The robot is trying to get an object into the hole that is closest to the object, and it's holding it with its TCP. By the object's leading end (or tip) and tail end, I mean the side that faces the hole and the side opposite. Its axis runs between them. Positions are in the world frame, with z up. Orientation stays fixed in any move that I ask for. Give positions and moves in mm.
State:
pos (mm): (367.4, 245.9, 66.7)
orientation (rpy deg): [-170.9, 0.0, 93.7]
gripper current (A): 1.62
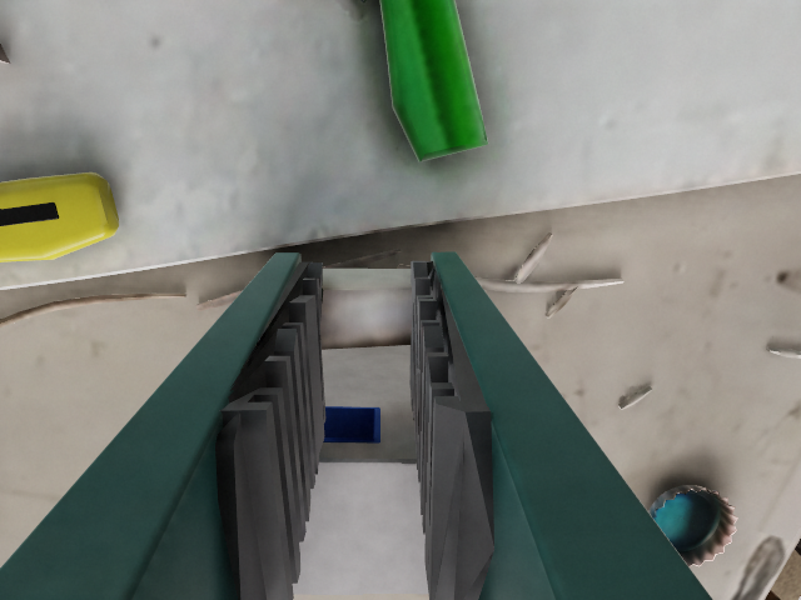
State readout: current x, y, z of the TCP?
(367.4, 245.9, 66.7)

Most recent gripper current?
1.62 A

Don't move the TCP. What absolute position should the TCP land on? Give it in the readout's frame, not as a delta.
(367.4, 245.9, 66.7)
